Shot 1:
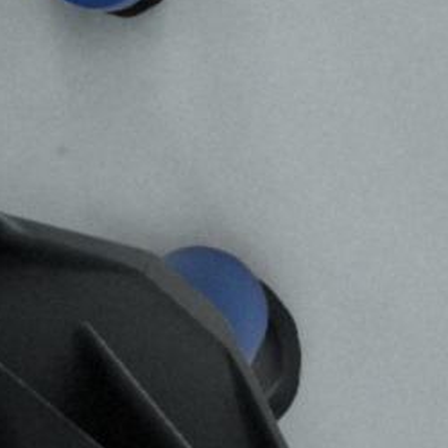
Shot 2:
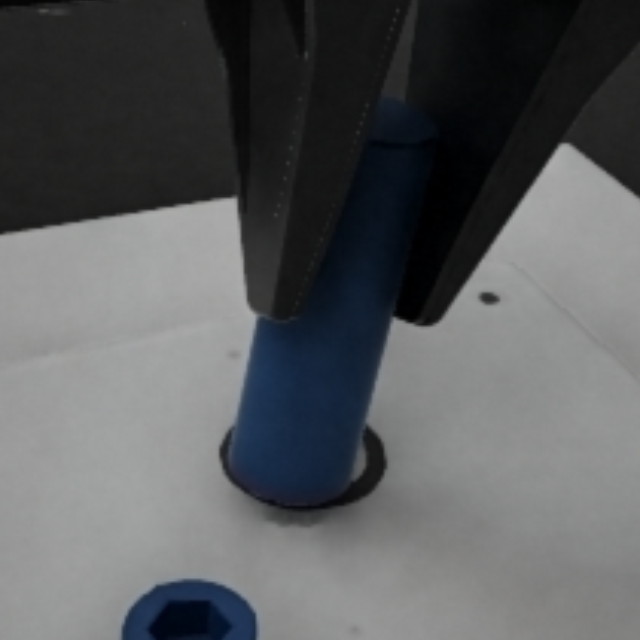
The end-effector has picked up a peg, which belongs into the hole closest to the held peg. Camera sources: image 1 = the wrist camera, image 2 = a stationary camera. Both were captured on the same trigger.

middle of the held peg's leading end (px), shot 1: (202, 308)
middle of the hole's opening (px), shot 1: (212, 353)
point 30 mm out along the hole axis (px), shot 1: (174, 412)
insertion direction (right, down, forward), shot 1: [0.27, 0.02, 0.96]
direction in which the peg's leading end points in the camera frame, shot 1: [0.33, -0.11, 0.94]
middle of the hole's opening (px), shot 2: (302, 453)
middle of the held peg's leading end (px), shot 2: (289, 469)
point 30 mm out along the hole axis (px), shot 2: (321, 263)
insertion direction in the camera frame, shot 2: [-0.15, 0.86, 0.49]
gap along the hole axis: 2.0 mm
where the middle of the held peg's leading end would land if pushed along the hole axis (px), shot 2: (288, 481)
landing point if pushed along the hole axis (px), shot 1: (205, 306)
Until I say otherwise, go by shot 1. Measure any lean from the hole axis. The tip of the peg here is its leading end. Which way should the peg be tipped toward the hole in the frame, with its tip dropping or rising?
dropping
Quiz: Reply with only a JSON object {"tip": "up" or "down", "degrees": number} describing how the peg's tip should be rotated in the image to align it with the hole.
{"tip": "down", "degrees": 7}
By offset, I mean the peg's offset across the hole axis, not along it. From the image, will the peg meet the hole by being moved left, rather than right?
No
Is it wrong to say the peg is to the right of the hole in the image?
Yes
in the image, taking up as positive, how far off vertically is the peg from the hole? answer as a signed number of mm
+5.8 mm
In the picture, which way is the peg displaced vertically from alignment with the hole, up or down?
Up
